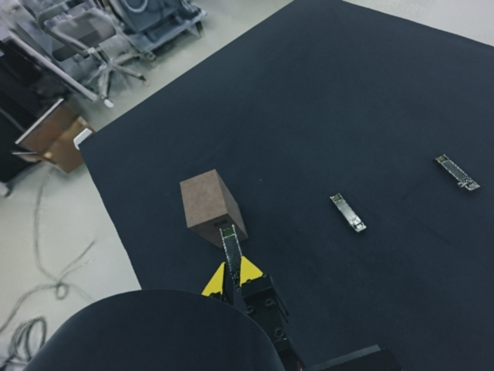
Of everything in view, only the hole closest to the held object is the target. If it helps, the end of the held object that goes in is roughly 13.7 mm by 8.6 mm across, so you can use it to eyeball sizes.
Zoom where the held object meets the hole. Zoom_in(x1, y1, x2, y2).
zoom_in(160, 180, 260, 280)
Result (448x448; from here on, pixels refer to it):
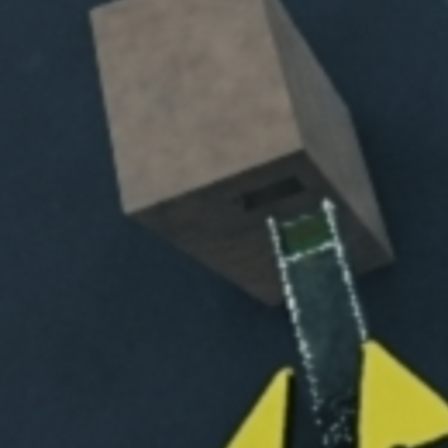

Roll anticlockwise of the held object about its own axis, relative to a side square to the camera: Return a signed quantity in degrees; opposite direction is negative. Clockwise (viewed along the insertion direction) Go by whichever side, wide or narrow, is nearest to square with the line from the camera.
10

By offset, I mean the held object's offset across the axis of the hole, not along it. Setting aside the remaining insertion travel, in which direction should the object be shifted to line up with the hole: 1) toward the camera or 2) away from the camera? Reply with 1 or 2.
2

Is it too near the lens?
Yes

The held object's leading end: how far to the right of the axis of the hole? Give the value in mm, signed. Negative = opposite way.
6.0

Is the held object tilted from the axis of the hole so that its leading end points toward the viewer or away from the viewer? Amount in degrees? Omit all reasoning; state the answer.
3° away

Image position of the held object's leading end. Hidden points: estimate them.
(302, 213)

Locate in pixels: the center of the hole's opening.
(270, 194)

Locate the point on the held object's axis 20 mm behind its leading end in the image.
(326, 300)

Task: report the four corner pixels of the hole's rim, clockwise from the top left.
(231, 199), (294, 175), (307, 189), (246, 212)

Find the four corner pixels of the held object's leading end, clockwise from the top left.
(267, 218), (326, 195), (336, 208), (278, 230)

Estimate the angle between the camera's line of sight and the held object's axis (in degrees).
67

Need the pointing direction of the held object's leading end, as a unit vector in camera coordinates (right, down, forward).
[-0.29, -0.80, 0.53]

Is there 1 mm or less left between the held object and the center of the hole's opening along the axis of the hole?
no

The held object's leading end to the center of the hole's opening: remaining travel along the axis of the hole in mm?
12.9 mm

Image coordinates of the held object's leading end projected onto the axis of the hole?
(282, 244)

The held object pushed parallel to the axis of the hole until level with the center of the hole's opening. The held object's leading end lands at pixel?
(288, 160)
